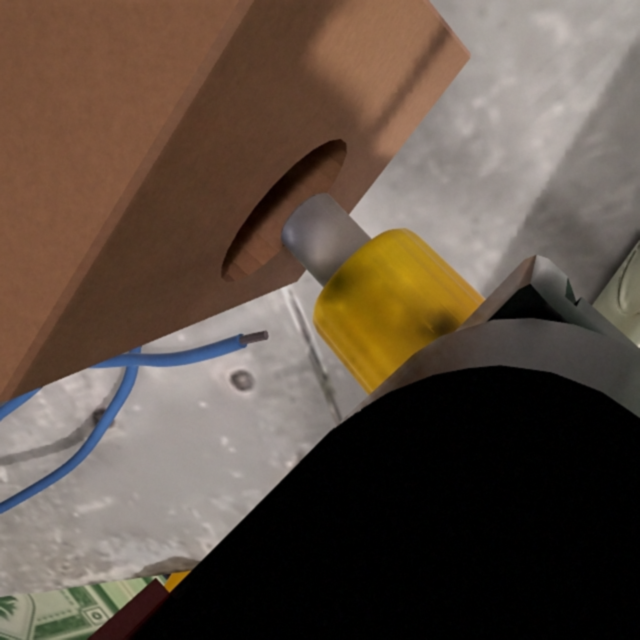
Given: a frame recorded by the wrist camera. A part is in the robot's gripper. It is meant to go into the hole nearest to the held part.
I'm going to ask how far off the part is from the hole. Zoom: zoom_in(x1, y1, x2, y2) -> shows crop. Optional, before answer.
zoom_in(130, 30, 500, 400)
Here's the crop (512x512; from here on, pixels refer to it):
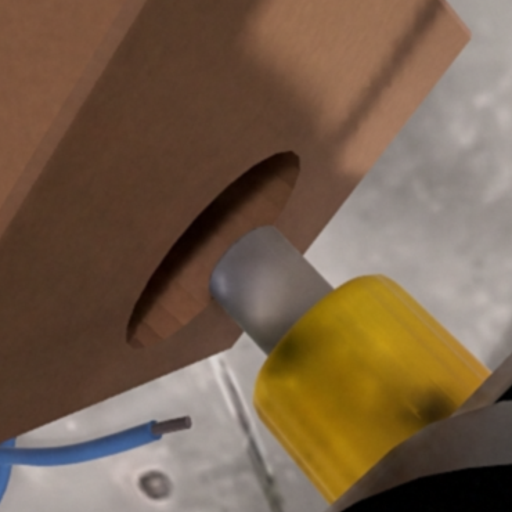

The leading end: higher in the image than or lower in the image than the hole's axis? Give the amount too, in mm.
1 mm higher

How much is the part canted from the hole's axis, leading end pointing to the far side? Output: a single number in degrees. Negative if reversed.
8.3

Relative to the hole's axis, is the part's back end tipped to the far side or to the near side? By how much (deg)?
8.3° to the near side

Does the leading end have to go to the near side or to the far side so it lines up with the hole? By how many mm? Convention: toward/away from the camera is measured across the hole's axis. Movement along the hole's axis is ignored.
3 mm to the near side

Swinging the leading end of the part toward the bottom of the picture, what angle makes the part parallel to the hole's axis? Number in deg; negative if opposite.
5.2

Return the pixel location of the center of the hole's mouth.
[215, 254]

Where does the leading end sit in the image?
[239, 257]

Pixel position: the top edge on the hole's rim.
[299, 156]

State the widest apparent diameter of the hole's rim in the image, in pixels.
254

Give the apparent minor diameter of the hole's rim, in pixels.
67

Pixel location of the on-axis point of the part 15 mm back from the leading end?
[331, 354]

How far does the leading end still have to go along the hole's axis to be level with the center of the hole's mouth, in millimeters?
1 mm

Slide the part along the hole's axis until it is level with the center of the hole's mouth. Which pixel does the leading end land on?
[229, 248]

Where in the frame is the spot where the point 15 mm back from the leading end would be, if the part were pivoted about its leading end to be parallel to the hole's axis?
[342, 347]

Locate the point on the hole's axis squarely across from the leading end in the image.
[225, 263]
